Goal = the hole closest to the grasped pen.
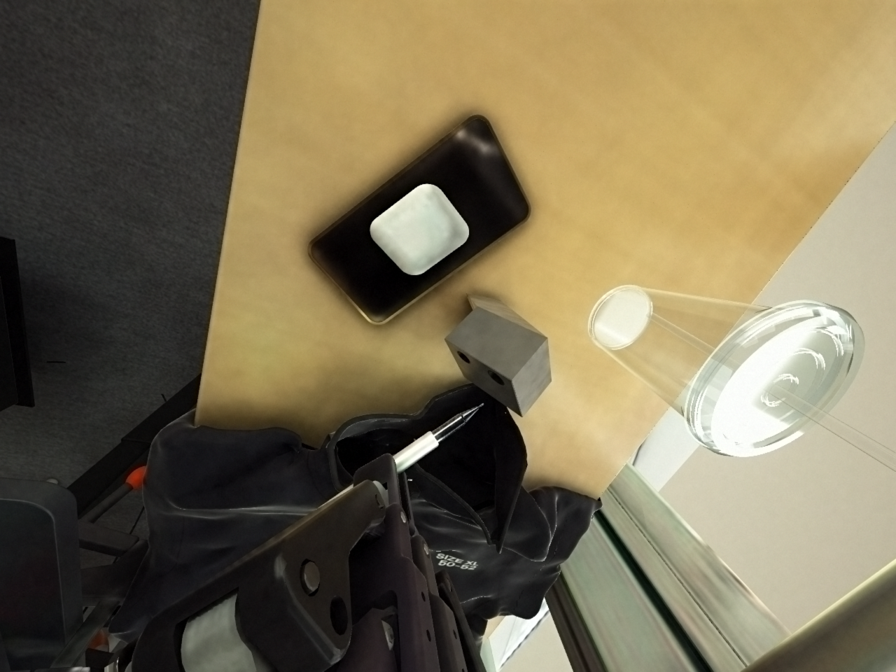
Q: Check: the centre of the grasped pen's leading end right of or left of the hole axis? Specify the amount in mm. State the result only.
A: right, 4.4 mm

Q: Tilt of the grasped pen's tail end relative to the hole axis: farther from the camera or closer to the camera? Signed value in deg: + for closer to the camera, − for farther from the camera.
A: 1

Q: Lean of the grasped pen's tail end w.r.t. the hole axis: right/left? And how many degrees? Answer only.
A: left, 13°

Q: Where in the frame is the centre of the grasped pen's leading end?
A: (483, 403)

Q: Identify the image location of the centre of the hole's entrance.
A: (495, 377)

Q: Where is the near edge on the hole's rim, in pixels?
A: (497, 375)

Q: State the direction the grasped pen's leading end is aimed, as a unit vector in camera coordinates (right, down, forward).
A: [0.83, -0.51, 0.23]

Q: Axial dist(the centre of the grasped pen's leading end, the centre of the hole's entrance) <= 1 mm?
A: no

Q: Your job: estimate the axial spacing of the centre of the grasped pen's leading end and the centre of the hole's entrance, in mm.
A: 15.6 mm

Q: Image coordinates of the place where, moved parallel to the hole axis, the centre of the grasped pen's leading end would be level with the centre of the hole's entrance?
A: (499, 384)

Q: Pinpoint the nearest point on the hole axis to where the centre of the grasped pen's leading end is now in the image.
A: (478, 397)

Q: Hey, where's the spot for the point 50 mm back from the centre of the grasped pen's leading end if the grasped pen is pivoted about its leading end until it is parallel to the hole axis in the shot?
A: (424, 472)
